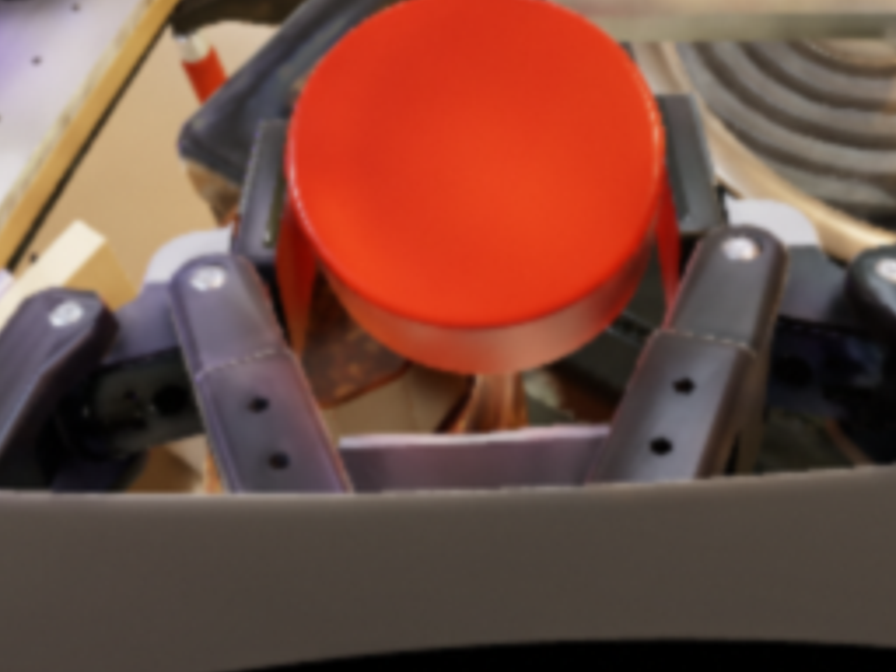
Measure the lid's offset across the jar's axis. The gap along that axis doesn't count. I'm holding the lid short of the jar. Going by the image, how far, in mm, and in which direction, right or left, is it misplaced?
30.6 mm, right

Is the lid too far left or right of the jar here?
right

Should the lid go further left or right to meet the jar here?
left

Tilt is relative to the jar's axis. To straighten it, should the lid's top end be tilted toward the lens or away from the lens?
Away from the lens, 16 degrees.

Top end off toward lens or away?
toward

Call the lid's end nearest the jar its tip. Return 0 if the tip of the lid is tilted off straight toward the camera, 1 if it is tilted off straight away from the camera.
1
